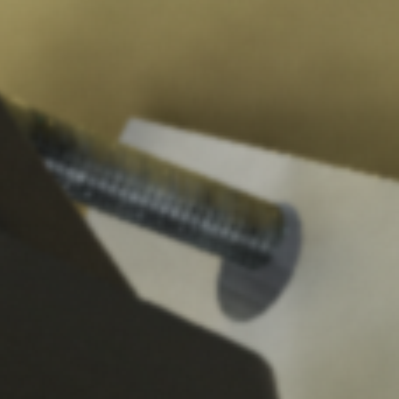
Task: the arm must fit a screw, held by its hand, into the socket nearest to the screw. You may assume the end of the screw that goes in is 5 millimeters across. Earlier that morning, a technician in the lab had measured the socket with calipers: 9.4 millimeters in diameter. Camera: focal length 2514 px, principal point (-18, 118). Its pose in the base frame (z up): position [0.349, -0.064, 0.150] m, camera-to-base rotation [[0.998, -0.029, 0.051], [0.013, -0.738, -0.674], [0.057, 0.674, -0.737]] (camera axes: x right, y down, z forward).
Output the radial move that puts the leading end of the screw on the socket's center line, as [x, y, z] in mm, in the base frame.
[-1.3, -1.9, -0.2]

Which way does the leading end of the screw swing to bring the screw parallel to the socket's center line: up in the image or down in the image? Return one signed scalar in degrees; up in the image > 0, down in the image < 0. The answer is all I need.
-4

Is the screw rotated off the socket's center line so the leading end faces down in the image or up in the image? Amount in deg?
Up, 4 degrees

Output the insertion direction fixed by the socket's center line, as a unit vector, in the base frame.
[0.82, -0.57, 0.00]

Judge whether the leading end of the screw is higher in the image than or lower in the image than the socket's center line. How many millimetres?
Higher, 1.8 mm

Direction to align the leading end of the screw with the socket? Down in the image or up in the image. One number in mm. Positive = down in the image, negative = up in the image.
1.8

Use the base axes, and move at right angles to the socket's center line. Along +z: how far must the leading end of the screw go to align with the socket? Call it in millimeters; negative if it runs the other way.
-0.2

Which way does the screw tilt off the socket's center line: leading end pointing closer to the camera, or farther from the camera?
Farther

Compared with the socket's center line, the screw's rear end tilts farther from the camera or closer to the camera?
Closer
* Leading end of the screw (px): (266, 237)
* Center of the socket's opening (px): (258, 261)
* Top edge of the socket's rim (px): (288, 202)
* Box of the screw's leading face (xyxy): [242, 204, 290, 271]
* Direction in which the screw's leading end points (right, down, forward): [0.80, 0.31, 0.51]
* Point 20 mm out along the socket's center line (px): (33, 151)
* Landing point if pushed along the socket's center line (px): (280, 244)
